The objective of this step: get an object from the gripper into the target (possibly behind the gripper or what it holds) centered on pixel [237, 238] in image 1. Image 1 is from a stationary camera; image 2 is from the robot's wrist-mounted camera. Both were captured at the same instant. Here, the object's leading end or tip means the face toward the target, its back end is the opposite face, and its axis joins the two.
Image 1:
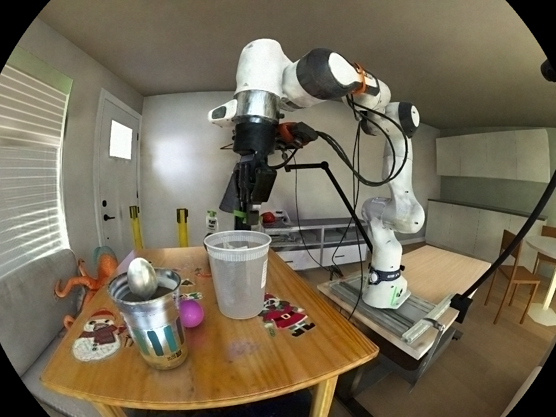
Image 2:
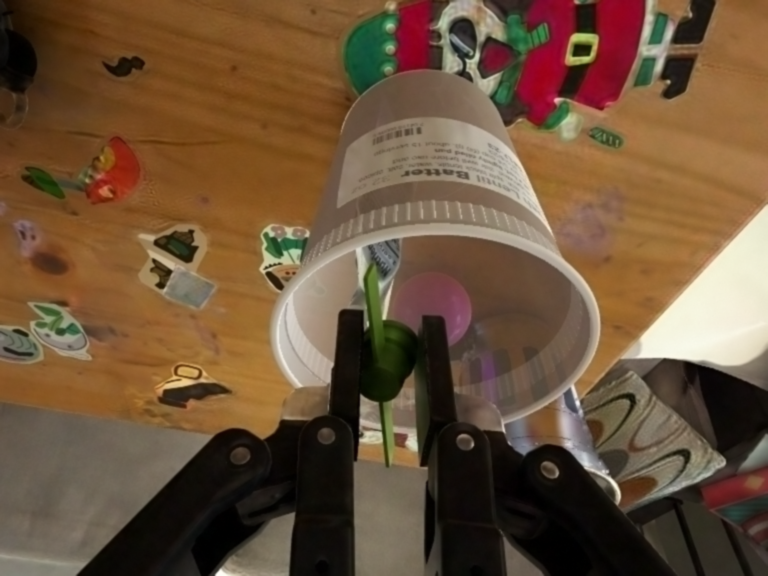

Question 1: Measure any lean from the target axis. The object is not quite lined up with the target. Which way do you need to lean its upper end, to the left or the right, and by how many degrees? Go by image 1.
To the left, 10°

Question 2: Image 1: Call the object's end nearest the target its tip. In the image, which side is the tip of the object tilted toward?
Left

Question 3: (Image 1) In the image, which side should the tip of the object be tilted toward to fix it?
Right

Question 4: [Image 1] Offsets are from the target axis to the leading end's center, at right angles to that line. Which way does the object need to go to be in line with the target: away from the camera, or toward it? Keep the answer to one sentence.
It needs to go toward the camera.

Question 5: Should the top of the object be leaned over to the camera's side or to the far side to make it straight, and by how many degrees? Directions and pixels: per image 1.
To the camera's side, 16 degrees.

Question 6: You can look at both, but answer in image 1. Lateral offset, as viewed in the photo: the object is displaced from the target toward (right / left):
Right

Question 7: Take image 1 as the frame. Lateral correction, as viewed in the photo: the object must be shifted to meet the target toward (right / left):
Left
